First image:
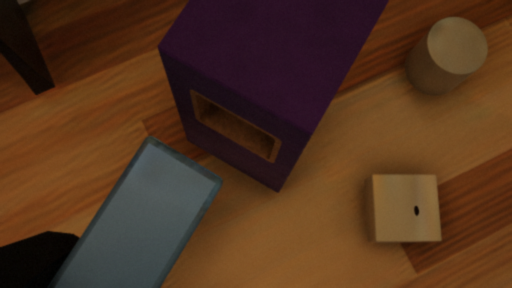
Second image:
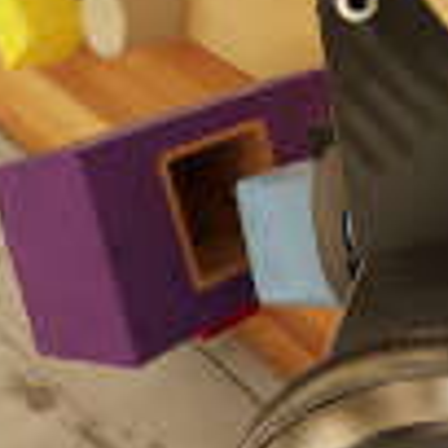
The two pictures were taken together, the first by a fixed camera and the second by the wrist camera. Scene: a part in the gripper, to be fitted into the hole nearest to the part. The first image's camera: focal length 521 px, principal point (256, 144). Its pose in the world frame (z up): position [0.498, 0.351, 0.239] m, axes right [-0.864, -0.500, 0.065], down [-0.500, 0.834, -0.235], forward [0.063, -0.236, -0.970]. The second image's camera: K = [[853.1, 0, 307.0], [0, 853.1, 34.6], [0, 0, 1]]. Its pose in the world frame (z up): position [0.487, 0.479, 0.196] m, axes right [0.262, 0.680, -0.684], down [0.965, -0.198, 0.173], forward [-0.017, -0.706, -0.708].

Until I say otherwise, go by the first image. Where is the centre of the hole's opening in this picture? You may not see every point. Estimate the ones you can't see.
(234, 129)

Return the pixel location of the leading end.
(188, 161)

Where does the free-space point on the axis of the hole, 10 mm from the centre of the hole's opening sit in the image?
(219, 153)

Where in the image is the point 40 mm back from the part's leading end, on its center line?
(121, 266)

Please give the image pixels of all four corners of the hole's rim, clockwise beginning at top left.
(195, 93), (275, 139), (269, 160), (200, 120)

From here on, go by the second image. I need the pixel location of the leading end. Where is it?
(285, 228)

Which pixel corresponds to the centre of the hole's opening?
(230, 200)

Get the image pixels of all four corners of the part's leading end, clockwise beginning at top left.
(229, 182), (311, 157), (335, 270), (255, 307)

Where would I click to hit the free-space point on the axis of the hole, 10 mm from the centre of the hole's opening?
(256, 198)

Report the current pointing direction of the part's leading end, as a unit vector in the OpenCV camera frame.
[-0.72, 0.20, 0.66]

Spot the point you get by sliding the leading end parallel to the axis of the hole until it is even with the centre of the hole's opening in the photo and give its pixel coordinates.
(237, 231)

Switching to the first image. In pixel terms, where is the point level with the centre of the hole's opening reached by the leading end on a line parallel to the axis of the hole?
(215, 117)

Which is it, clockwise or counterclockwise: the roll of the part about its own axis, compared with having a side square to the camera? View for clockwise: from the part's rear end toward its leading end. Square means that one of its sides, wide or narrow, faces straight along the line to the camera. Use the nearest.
Counterclockwise

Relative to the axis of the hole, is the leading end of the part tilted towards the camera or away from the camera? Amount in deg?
Towards, 3 degrees

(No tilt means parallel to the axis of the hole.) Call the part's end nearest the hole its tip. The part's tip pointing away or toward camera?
toward

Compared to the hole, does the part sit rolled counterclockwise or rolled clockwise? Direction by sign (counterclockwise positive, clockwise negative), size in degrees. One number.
-6
